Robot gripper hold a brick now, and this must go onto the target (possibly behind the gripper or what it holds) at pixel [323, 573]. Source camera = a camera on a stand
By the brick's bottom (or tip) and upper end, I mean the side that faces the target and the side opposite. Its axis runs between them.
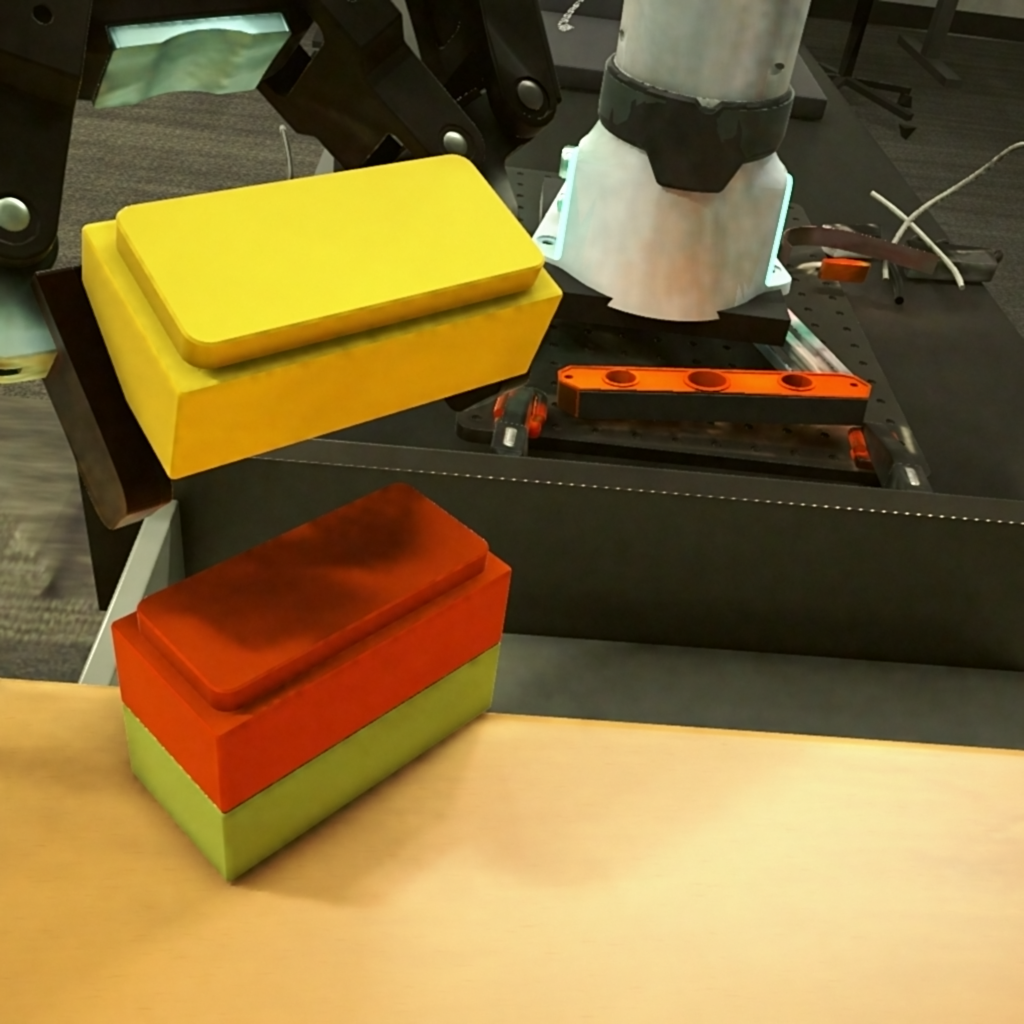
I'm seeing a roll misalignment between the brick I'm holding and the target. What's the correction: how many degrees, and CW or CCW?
8° CCW
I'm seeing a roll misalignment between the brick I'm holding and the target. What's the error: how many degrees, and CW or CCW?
8° CW
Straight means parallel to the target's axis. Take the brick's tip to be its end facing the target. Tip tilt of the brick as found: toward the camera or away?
As found, the tip is tilted 17° away from the camera.
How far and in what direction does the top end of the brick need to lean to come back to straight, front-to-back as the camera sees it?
17° away from the camera
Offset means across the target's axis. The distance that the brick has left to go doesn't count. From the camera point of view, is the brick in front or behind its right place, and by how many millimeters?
Behind, 11.6 mm
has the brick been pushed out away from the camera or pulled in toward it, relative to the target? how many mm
pushed out away from the camera, 11.6 mm
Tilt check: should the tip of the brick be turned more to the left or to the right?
right
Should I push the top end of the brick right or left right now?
Left
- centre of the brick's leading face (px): [318, 349]
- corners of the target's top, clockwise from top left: [126, 602], [401, 476], [498, 547], [220, 699]
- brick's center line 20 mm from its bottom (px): [341, 257]
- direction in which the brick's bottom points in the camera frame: [-0.30, 0.56, 0.77]
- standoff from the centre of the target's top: 37.6 mm
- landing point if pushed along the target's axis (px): [317, 530]
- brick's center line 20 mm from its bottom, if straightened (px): [319, 232]
